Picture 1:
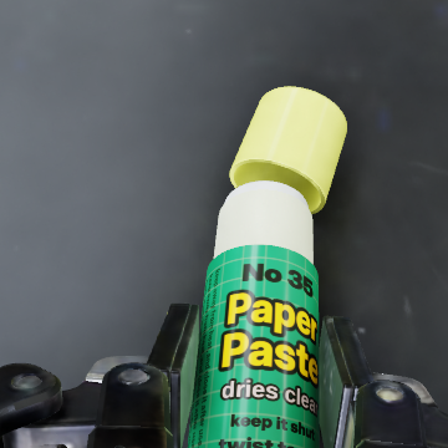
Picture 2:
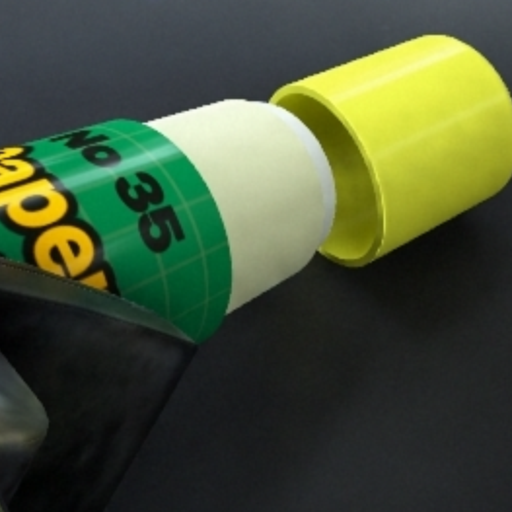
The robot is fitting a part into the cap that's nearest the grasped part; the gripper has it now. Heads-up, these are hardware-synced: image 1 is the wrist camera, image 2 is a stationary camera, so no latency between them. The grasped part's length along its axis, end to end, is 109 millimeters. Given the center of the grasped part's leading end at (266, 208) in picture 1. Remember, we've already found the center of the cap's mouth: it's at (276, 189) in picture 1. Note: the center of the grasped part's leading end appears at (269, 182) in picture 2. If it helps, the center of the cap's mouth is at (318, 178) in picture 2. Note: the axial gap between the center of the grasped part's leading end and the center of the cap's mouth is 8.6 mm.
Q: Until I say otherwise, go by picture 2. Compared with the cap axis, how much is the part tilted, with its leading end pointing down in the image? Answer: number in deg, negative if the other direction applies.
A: 0
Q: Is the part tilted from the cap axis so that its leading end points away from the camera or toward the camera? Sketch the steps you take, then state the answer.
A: If it were straight, the part would be seen about 64° from end-on
It's seen about 44° from end-on
Its back end leans 64 - 44 = 20° toward the camera, so its leading end points away from the camera
Answer: away
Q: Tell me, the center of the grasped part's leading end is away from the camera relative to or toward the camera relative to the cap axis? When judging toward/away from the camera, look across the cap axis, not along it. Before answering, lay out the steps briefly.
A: Picture 2: leading end at (269, 182), cap at (318, 178)
Picture 1: leading end at (266, 208), cap at (276, 189)
Let g be the gap along the axis, d the offset away from picture 2's camera, and s the offset downward in picture 2
s ≈ -2.4 mm
In picture 2 it looks 6.8 mm out along the axis: 0.87 g + 0.5 d + 0.01 s = 6.8
In picture 1 it looks -1.0 mm across the axis (right is positive): -0.64 d + 0.77 s = -1.0
Solving: g = 8.6 mm, d = -1.3 mm
Answer: toward
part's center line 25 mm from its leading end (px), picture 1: (262, 279)
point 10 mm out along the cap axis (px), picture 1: (266, 217)
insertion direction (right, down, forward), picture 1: [0.30, -0.86, 0.41]
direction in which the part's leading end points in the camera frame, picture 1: [0.03, -0.79, 0.62]
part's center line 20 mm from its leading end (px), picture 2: (171, 224)
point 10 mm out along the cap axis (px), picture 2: (265, 201)
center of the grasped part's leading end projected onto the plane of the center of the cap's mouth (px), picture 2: (315, 162)
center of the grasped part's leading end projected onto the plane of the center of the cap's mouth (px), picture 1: (275, 184)
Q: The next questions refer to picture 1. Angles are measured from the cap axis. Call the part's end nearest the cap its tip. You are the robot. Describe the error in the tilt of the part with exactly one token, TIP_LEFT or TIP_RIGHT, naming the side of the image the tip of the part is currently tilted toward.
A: TIP_LEFT
